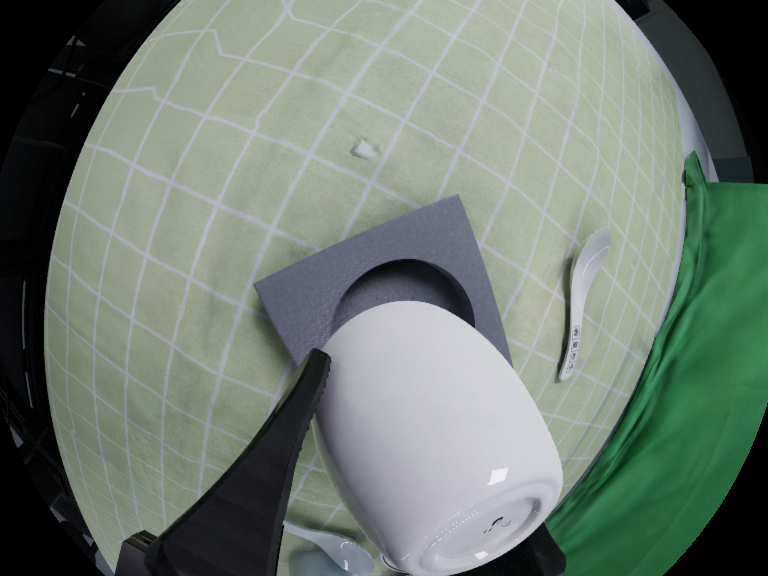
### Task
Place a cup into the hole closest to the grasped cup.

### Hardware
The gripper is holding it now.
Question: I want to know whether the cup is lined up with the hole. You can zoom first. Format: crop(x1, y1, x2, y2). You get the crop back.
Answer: crop(170, 166, 580, 576)
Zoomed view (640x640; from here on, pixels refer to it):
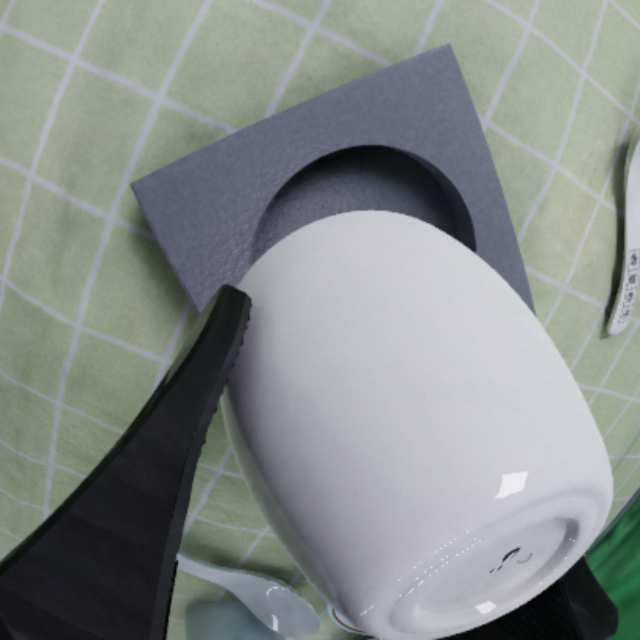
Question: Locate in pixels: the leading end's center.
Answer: (361, 347)
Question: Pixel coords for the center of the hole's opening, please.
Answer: (371, 267)
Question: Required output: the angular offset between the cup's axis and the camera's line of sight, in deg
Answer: 33
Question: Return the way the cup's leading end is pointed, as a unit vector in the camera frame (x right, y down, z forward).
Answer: [-0.21, -0.14, 0.97]
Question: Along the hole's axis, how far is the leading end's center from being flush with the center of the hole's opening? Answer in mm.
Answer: 25.5 mm
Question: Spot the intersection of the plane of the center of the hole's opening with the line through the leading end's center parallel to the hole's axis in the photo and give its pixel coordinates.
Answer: (343, 310)
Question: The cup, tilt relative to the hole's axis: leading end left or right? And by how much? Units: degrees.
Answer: 2° left
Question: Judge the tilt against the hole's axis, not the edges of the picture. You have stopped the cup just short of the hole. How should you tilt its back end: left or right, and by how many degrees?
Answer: Left, 2°
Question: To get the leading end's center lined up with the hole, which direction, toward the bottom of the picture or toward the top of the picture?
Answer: Up
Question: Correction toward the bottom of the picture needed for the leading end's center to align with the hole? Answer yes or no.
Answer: No
